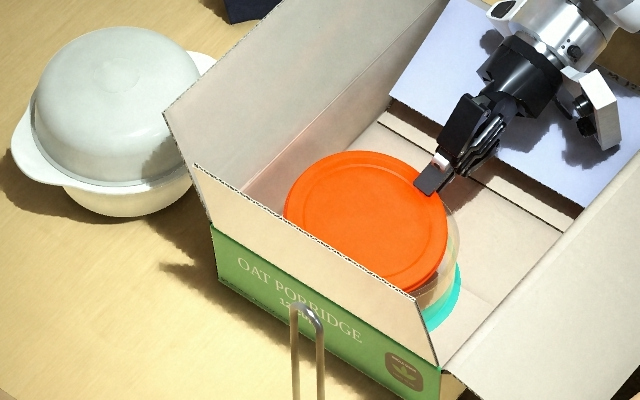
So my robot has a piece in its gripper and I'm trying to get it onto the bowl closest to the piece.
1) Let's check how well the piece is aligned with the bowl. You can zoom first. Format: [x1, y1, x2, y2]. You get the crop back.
[220, 60, 510, 350]
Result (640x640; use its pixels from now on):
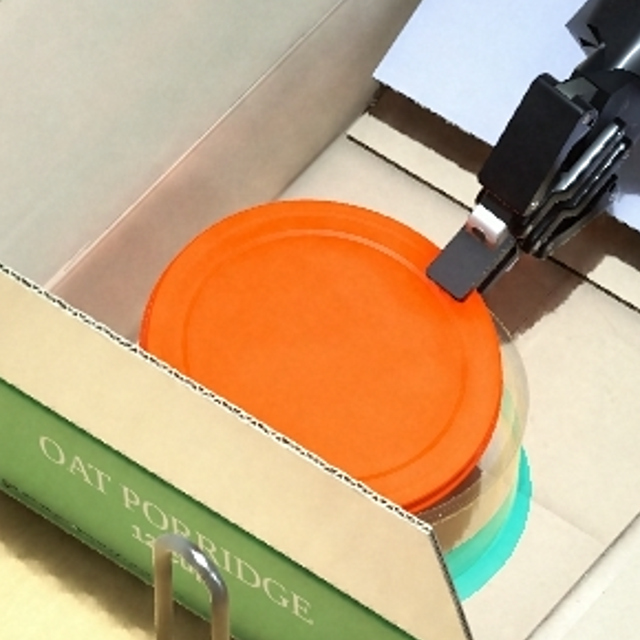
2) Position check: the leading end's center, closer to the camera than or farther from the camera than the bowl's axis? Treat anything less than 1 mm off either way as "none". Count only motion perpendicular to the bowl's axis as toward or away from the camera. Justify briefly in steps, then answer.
Leading end at [321, 364], bowl at [359, 392]
Gap along the axis ≈ 28.4 mm
Pushed straight on, it lands at [321, 403]
Its miss has a component of 11.0 px closer to the camera
Scale that way ≈ 1.84 px/mm
Offset = 11.0 / 1.84 = 6.0 mm
So: Closer
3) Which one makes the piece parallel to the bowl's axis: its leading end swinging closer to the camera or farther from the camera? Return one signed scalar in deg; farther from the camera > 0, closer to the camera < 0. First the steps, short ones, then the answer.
Leading end at [321, 364]
10 mm back along its center line: [325, 353]
If it were straight, that would be at [321, 350]
The difference has a component of 2.3 px closer to the camera
At about 1.86 px/mm, that's 2.3 / 1.86 = 1.2 mm
Its top leans asin(1.2 / 10) = 7° that way, so its leading end points farther from the camera
So: -7
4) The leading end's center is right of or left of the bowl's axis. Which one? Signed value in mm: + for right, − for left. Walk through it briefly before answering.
Leading end at [321, 364], bowl at [359, 392]
Gap along the axis ≈ 28.4 mm
Pushed straight on, it lands at [321, 403]
Its miss has a component of 37.5 px left
Scale that way ≈ 2.28 px/mm
Offset = 37.5 / 2.28 = 16.4 mm
So: -16.4
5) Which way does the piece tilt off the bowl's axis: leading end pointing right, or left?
Left
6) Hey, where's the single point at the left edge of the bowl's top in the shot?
[189, 392]
